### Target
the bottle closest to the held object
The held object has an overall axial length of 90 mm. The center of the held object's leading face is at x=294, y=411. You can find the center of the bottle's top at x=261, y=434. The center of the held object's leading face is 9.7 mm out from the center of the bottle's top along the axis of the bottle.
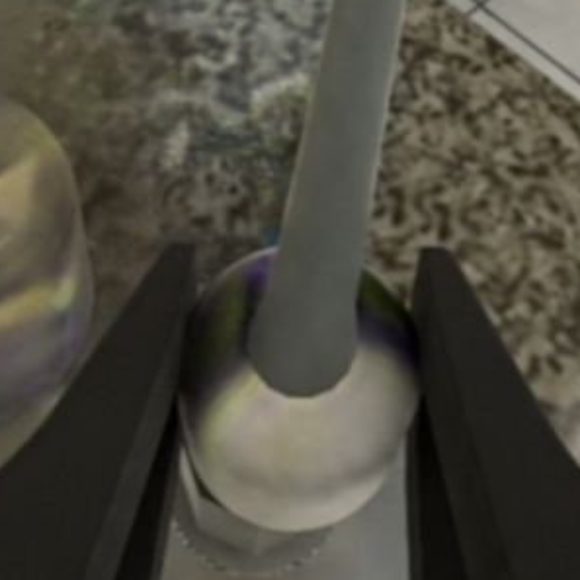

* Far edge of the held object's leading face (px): x=309, y=306
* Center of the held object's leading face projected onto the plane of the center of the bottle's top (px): x=289, y=439
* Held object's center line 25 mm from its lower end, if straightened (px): x=310, y=320
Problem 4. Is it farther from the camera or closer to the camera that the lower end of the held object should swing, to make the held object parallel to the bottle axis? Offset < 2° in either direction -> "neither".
Closer
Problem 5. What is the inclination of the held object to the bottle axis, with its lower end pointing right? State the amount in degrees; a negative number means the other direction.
1.1
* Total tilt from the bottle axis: 4.2°
